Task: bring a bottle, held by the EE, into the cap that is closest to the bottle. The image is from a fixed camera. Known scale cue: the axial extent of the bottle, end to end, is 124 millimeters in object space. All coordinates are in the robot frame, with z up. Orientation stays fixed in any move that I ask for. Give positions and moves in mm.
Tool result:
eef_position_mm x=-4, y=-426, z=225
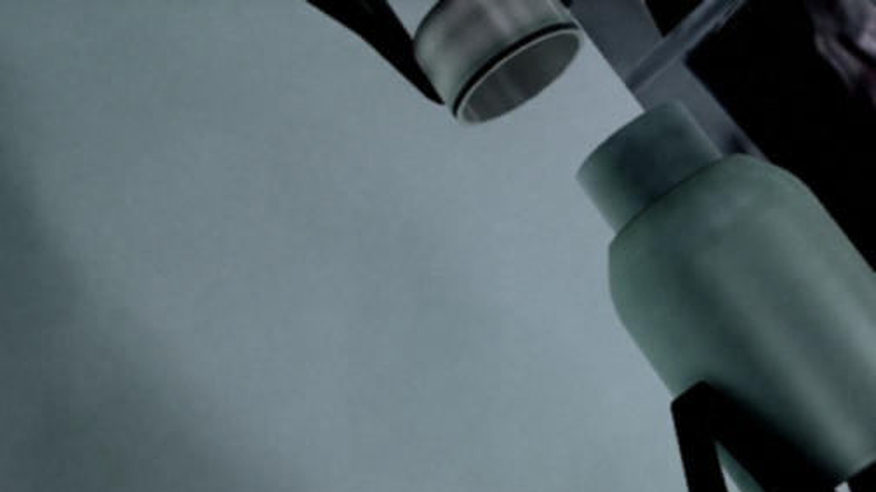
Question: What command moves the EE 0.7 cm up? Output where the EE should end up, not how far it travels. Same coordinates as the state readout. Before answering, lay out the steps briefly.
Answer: Now at x=-4, y=-426, z=225
Move by x=0, y=0, z=7
x: -4 + 0 = -4
y: -426 + 0 = -426
z: 225 + 7 = 232
Final answer: x=-4, y=-426, z=232
